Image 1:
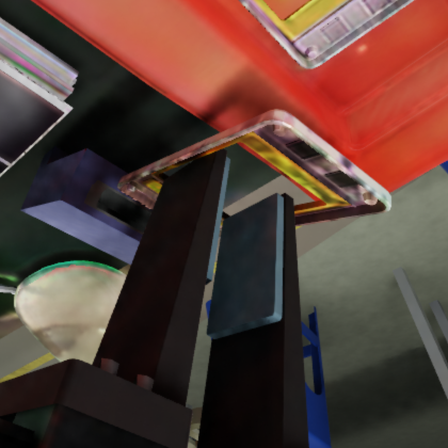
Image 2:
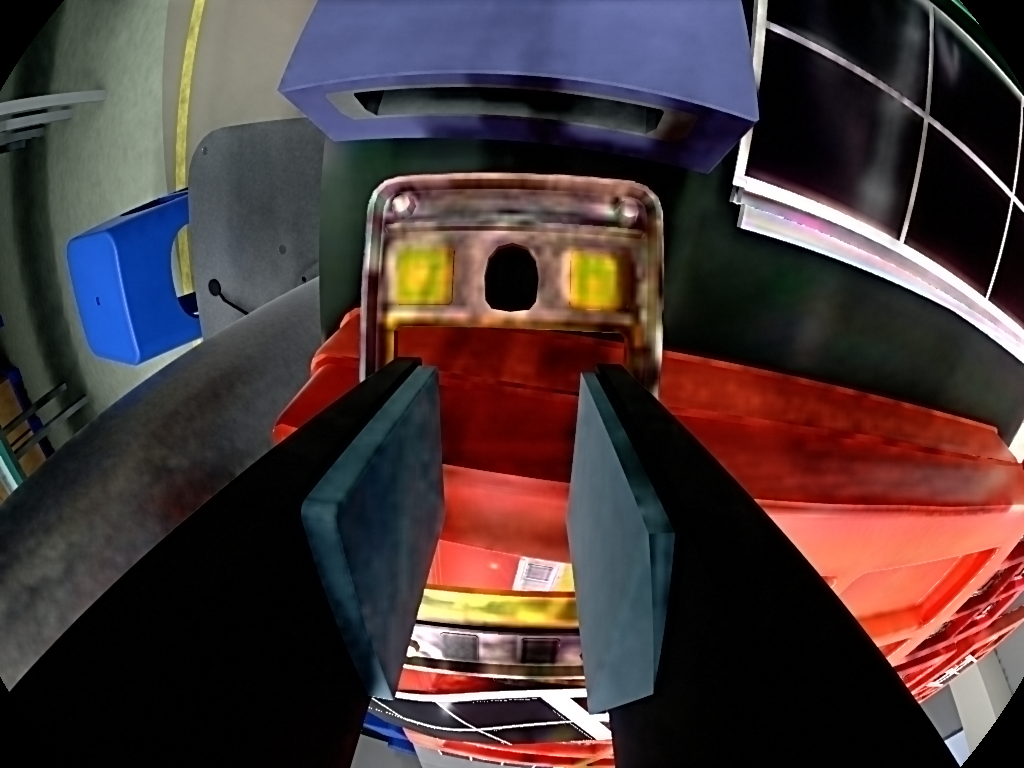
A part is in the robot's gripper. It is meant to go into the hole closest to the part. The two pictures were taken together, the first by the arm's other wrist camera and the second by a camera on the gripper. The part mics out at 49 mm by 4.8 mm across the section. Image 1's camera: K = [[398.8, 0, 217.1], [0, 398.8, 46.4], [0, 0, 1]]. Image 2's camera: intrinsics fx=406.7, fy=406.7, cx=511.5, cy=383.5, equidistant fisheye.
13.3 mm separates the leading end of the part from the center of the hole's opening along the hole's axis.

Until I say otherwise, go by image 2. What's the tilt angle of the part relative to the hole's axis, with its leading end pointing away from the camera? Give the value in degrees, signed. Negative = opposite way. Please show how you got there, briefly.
Leading end at [514, 177]
50 mm back along its center line: [504, 476]
If it were straight, that would be at [473, 473]
The difference has a component of 1.2 px nearer to the camera
At about 1.97 px/mm, that's 1.2 / 1.97 = 0.6 mm
Its tail end leans asin(0.6 / 50) = 1° that way, so its leading end points further from the camera
Answer: 1

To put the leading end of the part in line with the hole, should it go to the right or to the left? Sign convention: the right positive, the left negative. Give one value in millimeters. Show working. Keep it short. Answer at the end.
Leading end at [514, 177], hole at [502, 102]
Gap along the axis ≈ 13.3 mm
Pushed straight in, it lands at [525, 113]
Its miss has a component of 24.1 px to the right
Scale that way ≈ 5.8 px/mm
Offset = 24.1 / 5.8 = 4.2 mm
Answer: -4.2

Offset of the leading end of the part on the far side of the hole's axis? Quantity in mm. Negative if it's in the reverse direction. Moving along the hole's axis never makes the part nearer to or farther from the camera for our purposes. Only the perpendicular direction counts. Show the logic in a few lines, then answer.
Image 2: leading end at [514, 177], hole at [502, 102]
Image 1: leading end at [161, 209], hole at [148, 223]
Let g be the gap along the axis, d the offset away from image 2's camera, and s the offset to the right in image 2
s ≈ 4.2 mm
In image 2 it looks 12.4 mm out along the axis: 0.84 g + 0.55 d - 0.02 s = 12.4
In image 1 it looks -4.6 mm across the axis (down is positive): -0.79 d - 0.62 s = -4.6
Solving: g = 13.2 mm, d = 2.5 mm
Answer: 2.5

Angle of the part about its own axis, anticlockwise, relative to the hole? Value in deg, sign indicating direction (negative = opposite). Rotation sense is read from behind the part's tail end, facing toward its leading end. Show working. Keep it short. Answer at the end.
Across its leading end, its midline runs from [383, 181] to [648, 187]
Matched to the hole, that would run from [386, 184] to [650, 185]
So it's rolled about 3° clockwise
Answer: -3

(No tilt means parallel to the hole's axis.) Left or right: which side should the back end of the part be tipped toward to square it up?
Left

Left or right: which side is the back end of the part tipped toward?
Right
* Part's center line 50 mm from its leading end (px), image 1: [235, 189]
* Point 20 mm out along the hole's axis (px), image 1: [175, 219]
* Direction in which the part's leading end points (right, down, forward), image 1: [-0.60, 0.42, 0.68]
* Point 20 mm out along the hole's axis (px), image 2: [484, 205]
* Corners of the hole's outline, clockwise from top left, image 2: [352, 93], [664, 110], [652, 135], [370, 116]
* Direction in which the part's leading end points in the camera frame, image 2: [0.03, -0.99, -0.10]
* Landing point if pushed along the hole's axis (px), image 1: [144, 212]
